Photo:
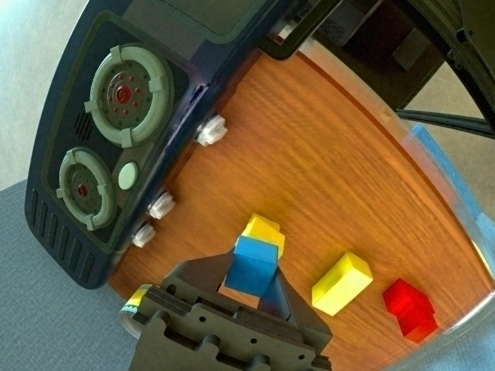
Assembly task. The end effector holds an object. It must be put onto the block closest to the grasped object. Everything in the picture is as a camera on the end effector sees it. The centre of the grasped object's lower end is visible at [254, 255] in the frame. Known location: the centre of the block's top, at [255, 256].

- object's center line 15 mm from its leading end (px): [251, 266]
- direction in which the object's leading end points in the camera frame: [0.14, -0.22, 0.97]
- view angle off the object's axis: 29 degrees
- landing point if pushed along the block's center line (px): [254, 253]
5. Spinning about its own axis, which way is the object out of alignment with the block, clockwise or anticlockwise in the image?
It's out anticlockwise.
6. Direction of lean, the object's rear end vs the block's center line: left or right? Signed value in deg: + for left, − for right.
-2
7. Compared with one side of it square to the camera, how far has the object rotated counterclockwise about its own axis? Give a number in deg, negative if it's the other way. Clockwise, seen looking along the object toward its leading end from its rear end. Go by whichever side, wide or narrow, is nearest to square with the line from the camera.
-4
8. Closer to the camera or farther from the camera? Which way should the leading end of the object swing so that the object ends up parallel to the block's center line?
closer
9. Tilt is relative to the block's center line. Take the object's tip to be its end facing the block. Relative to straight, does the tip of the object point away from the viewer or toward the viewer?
away
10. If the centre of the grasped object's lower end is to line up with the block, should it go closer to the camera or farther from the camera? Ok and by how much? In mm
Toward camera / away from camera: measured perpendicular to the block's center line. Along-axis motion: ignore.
1.7 mm farther
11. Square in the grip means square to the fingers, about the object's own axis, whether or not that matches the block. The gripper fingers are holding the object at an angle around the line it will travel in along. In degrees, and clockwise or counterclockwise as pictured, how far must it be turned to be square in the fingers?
10 degrees, clockwise
